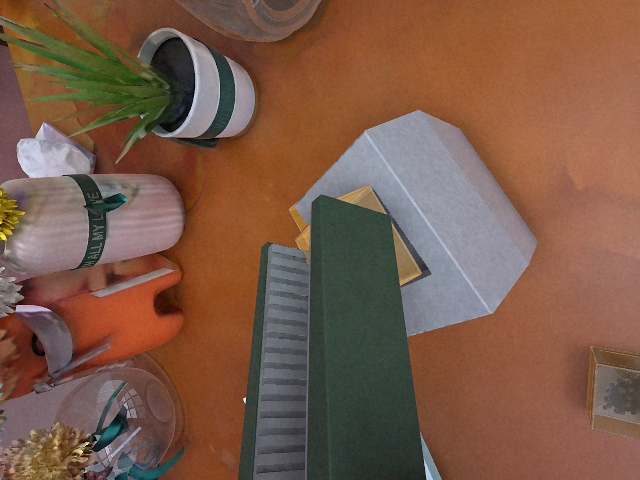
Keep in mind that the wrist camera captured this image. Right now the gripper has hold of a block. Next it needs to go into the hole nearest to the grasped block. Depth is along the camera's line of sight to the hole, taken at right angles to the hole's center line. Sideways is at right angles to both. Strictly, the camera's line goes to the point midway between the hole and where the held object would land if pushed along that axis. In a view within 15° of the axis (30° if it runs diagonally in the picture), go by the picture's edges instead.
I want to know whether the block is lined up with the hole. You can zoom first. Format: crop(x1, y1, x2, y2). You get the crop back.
crop(230, 110, 490, 370)
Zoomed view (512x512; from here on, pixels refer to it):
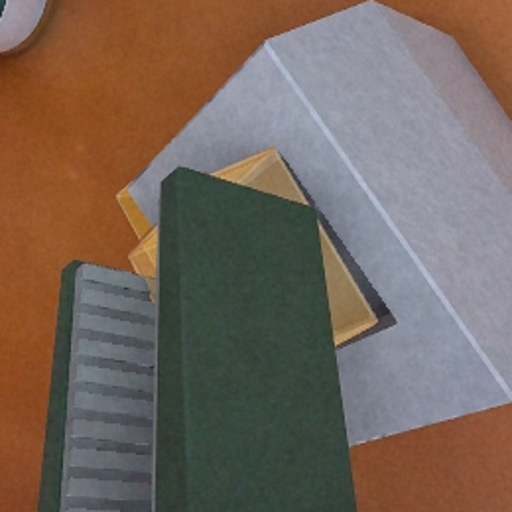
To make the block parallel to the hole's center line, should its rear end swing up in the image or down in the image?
down
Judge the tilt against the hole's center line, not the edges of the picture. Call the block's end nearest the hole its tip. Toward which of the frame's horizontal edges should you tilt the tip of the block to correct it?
Toward the top edge
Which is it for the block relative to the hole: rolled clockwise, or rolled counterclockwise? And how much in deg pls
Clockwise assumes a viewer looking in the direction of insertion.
counterclockwise, 3.0°
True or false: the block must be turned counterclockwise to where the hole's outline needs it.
False
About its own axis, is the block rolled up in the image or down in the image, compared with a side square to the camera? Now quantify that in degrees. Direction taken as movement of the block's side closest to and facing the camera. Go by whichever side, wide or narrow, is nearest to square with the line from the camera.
up, 9.5°
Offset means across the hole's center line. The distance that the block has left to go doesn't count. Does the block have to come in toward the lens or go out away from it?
out
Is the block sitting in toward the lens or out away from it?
in
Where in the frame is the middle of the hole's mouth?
[279, 271]
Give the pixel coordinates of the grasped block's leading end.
[272, 270]
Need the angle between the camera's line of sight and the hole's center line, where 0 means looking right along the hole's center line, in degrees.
46.1°
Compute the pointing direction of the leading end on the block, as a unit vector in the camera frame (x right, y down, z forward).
[0.75, -0.27, 0.60]
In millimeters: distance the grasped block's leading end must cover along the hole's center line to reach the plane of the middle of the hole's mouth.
3.5 mm
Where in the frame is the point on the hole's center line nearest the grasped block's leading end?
[267, 280]
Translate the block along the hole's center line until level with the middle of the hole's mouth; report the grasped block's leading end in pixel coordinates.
[284, 261]
